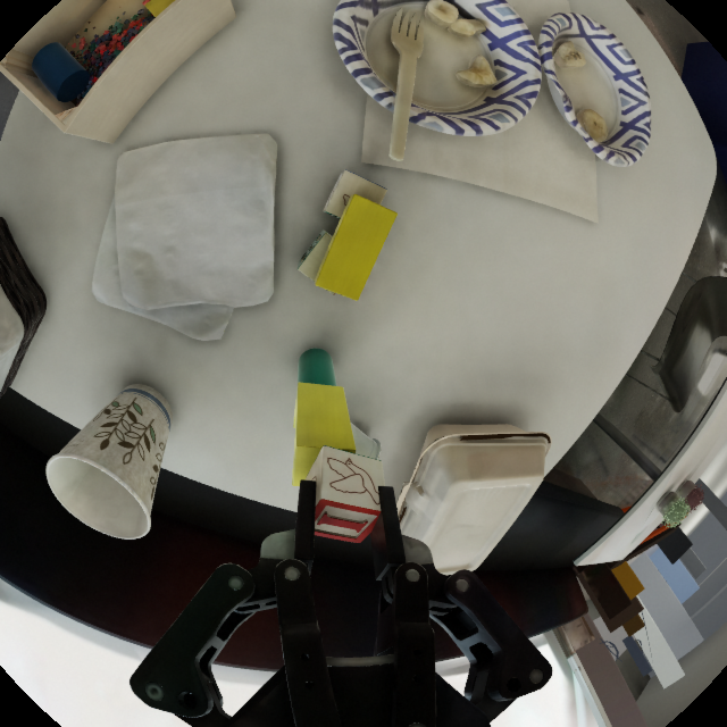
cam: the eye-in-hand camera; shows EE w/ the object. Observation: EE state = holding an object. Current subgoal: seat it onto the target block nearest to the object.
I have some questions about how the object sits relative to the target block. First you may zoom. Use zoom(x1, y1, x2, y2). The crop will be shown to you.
zoom(270, 390, 420, 540)
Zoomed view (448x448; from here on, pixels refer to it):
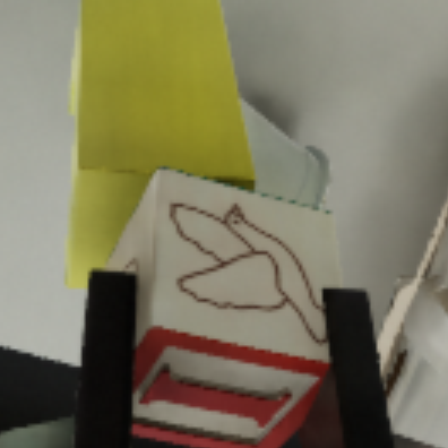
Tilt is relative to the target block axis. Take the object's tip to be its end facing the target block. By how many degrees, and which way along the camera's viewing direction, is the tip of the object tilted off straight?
4° toward the camera
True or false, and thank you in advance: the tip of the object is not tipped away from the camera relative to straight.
True
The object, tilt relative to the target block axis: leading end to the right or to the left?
right
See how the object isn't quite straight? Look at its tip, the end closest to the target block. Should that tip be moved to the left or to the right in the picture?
Left
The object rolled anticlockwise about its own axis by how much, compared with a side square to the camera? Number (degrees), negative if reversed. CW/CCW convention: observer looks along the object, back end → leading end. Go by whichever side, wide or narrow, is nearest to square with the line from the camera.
-22
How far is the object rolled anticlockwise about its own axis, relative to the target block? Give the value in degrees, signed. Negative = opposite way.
-12
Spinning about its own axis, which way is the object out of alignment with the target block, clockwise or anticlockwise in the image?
It's out clockwise.
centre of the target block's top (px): [157, 238]
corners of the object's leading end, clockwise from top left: [158, 164], [335, 212], [260, 313], [99, 274]
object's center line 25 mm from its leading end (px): [214, 374]
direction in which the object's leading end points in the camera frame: [-0.05, -0.52, 0.85]
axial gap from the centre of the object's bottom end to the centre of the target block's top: 5.1 mm
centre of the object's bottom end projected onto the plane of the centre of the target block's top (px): [210, 224]
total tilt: 8°
